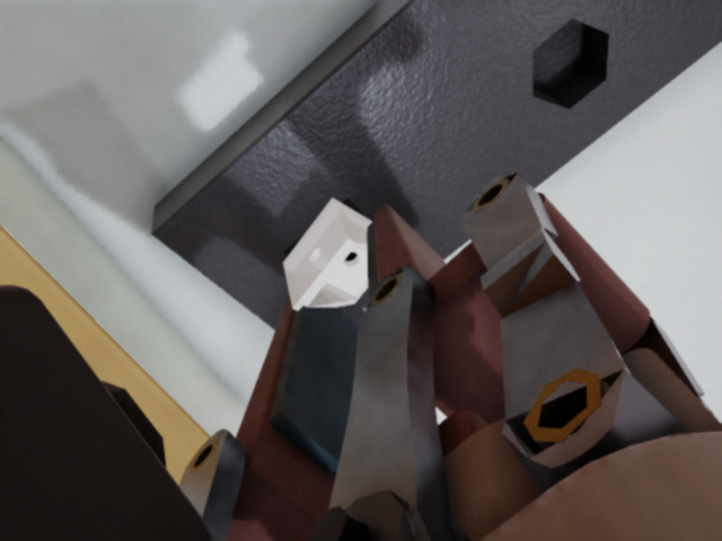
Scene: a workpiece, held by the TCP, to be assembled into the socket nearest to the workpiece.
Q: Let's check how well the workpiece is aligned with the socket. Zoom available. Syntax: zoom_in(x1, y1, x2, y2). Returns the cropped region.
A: zoom_in(240, 100, 480, 340)
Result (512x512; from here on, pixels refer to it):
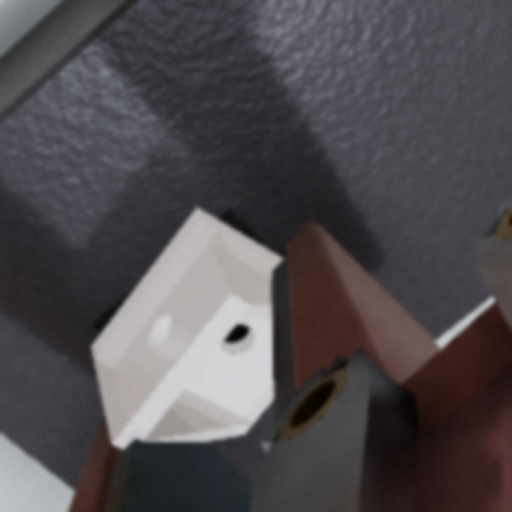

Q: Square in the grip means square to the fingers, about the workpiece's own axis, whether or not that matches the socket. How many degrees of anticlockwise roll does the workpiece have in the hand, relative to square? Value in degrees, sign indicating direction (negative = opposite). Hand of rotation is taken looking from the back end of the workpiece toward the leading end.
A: +9

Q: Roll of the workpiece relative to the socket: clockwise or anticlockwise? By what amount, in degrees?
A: 13 degrees anticlockwise

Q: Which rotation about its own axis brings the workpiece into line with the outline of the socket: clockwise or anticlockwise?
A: clockwise

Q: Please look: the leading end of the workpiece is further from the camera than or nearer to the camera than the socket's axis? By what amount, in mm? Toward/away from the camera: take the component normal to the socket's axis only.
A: 3.5 mm nearer

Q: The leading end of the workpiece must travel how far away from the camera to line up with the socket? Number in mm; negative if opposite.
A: +3.5

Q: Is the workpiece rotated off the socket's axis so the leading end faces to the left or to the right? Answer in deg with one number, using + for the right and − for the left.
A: 0

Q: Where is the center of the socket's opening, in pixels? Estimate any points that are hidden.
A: x=220, y=324

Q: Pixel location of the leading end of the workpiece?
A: x=219, y=320

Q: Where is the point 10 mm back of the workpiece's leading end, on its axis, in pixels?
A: x=236, y=366

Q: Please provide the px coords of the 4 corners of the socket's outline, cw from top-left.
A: x=90, y=324, x=229, y=207, x=345, y=324, x=212, y=430

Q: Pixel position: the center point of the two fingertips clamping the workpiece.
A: x=268, y=392

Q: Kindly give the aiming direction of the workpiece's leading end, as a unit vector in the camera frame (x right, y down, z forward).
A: [-0.21, -0.53, 0.82]

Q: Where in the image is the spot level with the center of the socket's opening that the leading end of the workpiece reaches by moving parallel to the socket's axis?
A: x=212, y=301

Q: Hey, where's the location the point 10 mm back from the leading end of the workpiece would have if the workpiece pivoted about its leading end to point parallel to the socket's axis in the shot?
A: x=236, y=366
